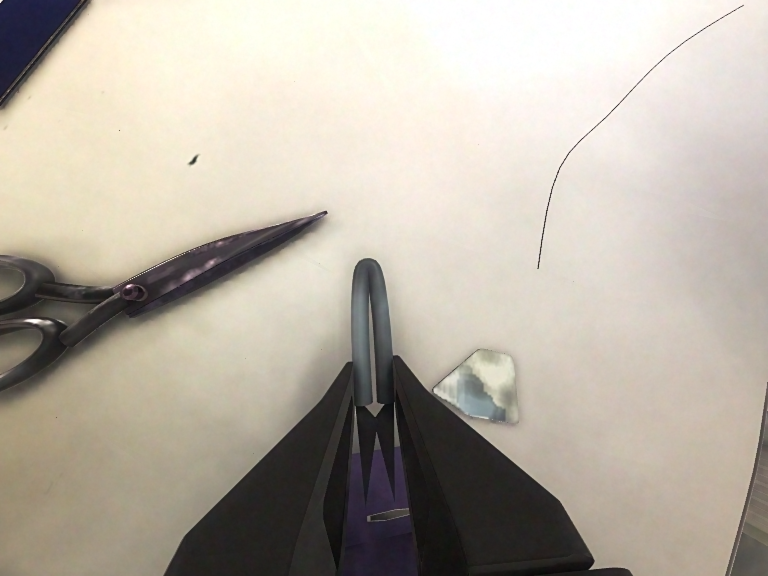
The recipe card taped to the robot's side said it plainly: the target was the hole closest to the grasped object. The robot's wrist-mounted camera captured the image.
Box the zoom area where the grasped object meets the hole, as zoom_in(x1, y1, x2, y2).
zoom_in(290, 340, 500, 550)
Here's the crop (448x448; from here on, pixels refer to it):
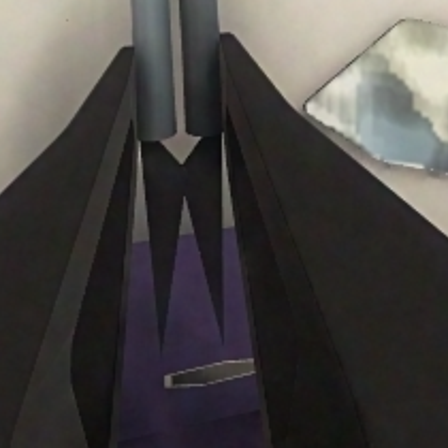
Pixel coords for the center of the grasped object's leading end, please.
(192,350)
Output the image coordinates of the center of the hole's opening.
(215,372)
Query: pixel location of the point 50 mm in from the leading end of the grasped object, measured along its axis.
(179,93)
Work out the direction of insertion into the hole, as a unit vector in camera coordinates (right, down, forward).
[0.07, 0.99, -0.15]
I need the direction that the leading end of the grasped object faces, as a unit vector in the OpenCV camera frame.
[0.06, 0.98, -0.18]
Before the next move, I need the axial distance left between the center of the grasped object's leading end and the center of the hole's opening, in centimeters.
0.26 cm
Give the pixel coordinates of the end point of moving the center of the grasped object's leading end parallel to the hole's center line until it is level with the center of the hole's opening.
(193,365)
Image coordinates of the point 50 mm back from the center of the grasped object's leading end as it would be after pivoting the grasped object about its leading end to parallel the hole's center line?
(178,95)
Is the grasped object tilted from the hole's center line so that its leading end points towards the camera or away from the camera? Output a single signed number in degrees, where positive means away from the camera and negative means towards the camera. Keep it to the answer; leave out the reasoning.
-2
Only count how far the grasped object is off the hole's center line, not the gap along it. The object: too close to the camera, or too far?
Too far
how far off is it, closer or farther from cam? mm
farther, 2.4 mm
